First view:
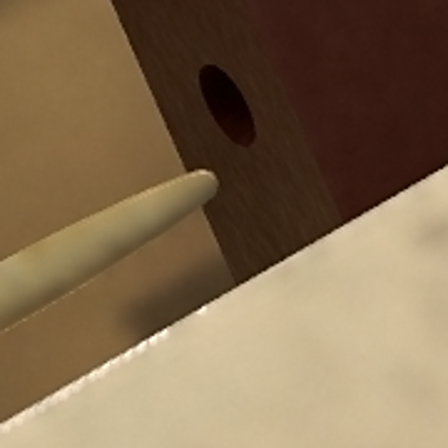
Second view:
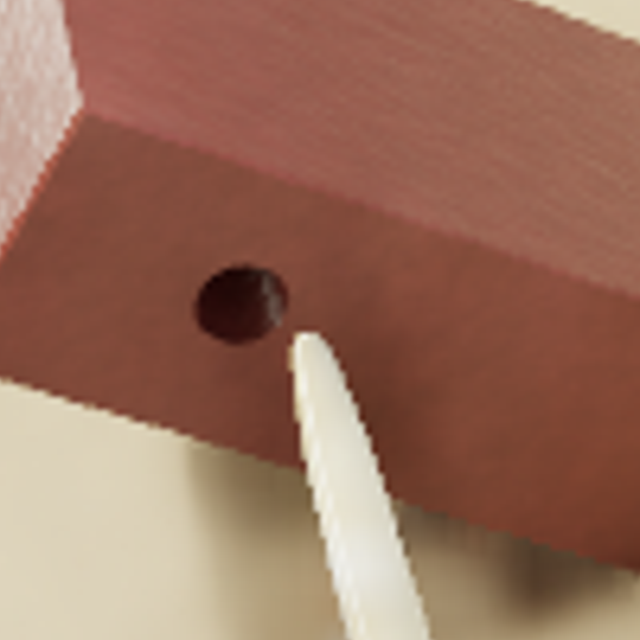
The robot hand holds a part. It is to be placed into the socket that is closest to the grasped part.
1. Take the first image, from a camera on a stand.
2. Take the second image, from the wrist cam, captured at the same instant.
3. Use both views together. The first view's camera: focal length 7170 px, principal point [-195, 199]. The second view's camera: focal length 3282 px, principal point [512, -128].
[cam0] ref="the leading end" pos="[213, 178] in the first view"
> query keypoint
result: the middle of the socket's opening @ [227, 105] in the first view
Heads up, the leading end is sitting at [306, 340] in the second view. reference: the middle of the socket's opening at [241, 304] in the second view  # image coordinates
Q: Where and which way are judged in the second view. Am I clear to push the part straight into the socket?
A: No. Move the part 4 mm left and 2 mm toward the camera. Then guide it straight in.
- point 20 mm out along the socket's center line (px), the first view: [36, 213]
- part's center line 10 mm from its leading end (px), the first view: [118, 232]
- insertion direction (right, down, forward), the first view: [0.82, -0.46, 0.34]
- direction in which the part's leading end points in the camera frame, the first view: [0.83, -0.45, 0.34]
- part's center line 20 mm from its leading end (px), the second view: [349, 494]
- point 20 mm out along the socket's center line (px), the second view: [281, 454]
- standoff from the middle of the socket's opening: 4 mm
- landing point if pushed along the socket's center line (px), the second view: [297, 308]
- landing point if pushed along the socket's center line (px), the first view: [255, 154]
